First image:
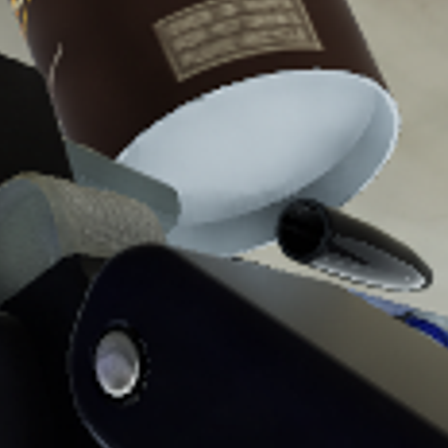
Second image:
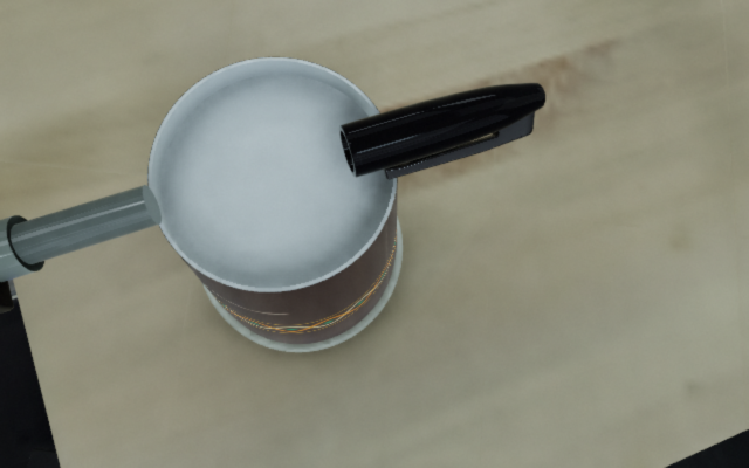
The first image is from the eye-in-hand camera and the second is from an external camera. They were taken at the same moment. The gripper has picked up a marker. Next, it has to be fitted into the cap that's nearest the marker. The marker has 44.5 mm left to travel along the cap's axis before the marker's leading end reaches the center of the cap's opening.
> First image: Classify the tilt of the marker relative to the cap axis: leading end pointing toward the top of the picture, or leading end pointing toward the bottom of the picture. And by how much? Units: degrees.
2° down

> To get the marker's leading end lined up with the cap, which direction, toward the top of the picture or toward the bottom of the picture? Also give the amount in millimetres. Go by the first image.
5.7 mm up

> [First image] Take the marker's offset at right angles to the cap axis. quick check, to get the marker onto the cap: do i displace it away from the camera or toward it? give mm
away from the camera, 4.2 mm

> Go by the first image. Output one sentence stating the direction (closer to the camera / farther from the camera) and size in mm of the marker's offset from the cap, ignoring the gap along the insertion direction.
The marker is 4.2 mm closer to the camera.
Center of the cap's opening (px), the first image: (301, 229)
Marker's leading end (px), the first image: (159, 210)
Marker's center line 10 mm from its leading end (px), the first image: (116, 192)
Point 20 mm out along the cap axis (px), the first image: (241, 205)
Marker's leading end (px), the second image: (152, 204)
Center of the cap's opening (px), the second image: (347, 151)
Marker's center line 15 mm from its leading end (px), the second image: (82, 226)
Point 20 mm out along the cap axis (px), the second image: (265, 176)
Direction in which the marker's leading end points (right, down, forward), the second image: [0.95, -0.31, 0.08]
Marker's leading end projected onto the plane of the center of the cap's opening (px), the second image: (349, 146)
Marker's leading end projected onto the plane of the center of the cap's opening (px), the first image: (310, 264)

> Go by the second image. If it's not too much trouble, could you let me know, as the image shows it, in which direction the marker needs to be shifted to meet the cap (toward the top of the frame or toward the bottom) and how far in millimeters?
Toward the bottom of the frame, 1.0 mm

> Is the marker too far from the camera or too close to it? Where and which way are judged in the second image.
Too close to the camera, by 7.0 mm.

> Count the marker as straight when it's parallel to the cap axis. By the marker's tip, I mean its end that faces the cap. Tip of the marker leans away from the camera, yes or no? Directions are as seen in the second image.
No

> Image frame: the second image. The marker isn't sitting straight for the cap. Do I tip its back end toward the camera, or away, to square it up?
Toward
